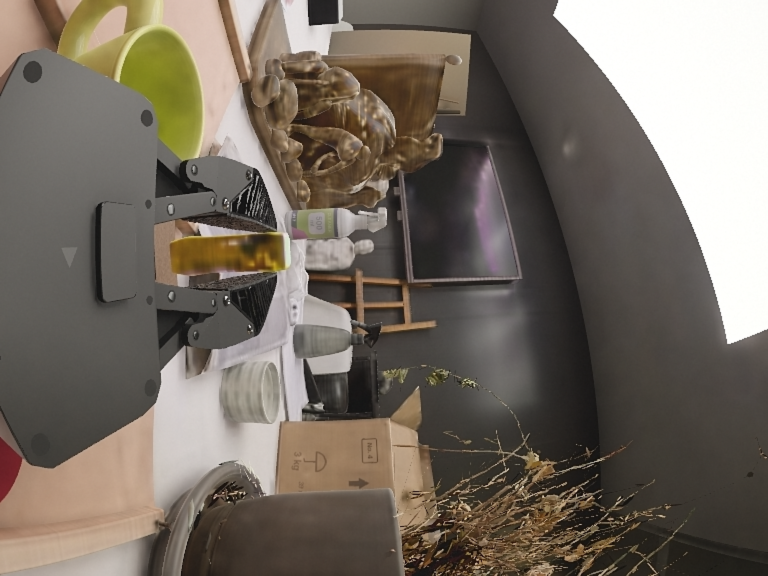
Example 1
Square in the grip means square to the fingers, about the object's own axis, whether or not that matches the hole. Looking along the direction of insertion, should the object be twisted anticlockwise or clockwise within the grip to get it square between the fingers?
clockwise
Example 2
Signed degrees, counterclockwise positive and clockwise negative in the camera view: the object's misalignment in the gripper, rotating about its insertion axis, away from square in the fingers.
5.2°
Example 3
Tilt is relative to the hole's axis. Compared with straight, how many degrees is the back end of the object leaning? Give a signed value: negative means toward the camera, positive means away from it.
-10.9°
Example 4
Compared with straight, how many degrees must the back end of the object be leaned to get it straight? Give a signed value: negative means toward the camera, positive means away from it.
+10.9°
